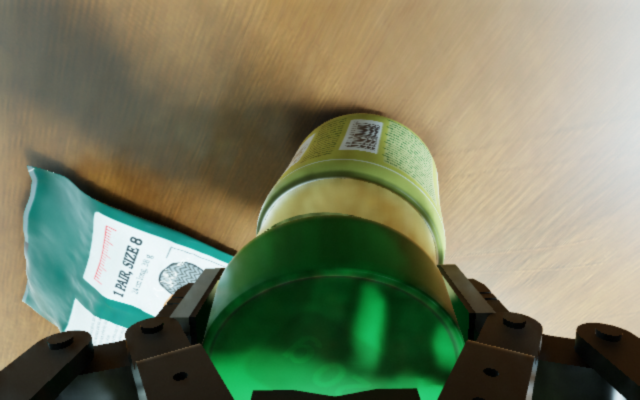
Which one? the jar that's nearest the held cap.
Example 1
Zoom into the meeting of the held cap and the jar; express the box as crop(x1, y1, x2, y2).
crop(120, 50, 470, 400)
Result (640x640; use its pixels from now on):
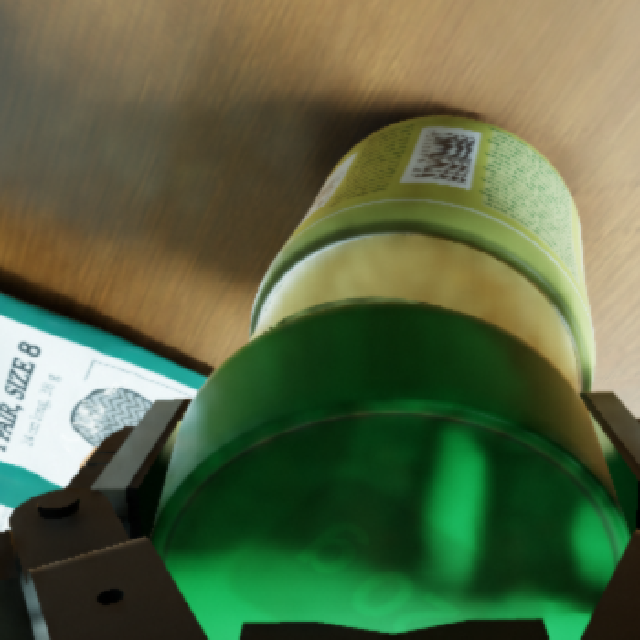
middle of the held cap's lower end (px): (386, 487)
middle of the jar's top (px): (395, 448)
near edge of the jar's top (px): (430, 301)
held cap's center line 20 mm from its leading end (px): (389, 585)
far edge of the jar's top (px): (367, 564)
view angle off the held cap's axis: 41.5°
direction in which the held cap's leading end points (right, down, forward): [0.00, -0.45, 0.89]
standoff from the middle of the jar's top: 9.3 mm
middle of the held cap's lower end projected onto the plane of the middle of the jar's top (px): (395, 447)
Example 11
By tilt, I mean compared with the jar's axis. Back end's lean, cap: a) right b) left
a
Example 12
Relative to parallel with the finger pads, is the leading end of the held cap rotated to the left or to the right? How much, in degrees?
left, 0.1°
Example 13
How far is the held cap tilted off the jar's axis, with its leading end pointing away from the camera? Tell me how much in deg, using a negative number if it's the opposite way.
6.0
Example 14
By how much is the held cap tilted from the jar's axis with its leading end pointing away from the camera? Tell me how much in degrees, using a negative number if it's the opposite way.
6.0
